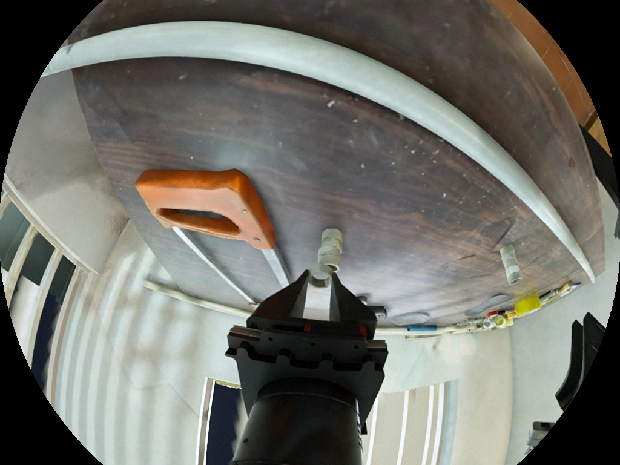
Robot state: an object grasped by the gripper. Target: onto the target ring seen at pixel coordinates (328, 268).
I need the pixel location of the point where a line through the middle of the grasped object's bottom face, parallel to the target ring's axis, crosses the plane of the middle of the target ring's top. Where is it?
(321, 262)
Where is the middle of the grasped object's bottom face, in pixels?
(321, 272)
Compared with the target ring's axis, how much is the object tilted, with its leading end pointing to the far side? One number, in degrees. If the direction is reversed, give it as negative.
22
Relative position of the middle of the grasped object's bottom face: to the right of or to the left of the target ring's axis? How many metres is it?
Left, 0.007 m
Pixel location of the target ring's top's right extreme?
(339, 269)
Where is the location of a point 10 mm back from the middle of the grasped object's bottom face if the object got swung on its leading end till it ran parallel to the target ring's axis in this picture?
(320, 282)
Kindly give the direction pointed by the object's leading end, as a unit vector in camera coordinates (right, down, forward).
[0.10, -0.53, 0.84]
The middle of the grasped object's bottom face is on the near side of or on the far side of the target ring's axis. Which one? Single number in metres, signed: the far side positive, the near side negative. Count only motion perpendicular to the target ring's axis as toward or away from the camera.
-0.012
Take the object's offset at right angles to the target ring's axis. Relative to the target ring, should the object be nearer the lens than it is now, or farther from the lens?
Farther
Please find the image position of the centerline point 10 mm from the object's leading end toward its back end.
(320, 280)
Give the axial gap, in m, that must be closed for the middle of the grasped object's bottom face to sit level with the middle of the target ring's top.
0.010 m
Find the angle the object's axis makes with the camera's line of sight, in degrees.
43 degrees
